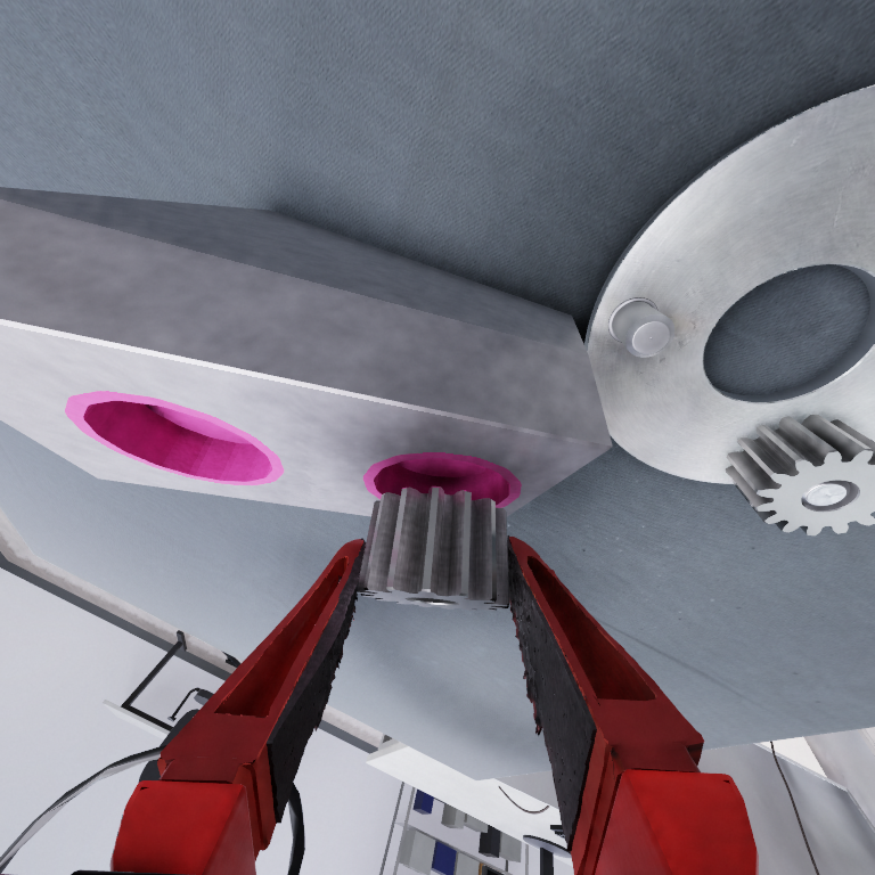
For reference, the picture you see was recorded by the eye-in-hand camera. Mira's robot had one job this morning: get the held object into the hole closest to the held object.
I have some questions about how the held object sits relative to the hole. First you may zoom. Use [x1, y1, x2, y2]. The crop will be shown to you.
[330, 410, 600, 680]
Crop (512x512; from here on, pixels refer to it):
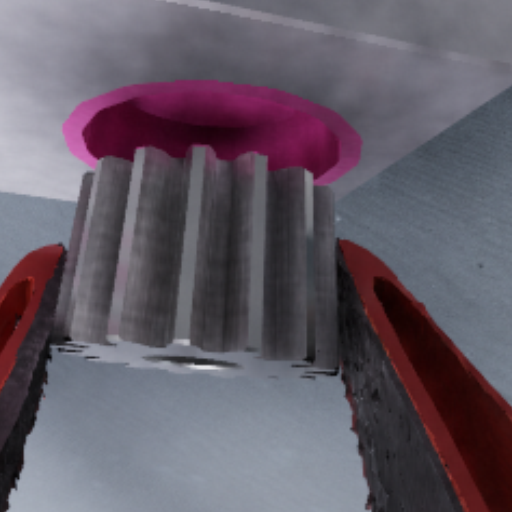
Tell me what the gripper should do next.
It's lined up and straight, so guide it straight in.
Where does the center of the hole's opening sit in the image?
(210, 152)
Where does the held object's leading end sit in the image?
(207, 194)
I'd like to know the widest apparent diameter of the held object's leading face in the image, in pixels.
251 px
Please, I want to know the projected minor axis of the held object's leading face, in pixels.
86 px
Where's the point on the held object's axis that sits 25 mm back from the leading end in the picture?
(194, 358)
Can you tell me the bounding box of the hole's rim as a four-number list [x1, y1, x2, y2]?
[83, 92, 340, 194]
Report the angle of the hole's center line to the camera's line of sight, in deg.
68°
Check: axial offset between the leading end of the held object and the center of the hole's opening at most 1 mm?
No
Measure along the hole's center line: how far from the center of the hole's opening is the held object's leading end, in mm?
7.9 mm
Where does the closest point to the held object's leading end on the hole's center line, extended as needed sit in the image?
(208, 195)
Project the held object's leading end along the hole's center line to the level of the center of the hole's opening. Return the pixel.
(210, 151)
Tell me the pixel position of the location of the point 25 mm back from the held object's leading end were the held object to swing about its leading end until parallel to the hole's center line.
(197, 358)
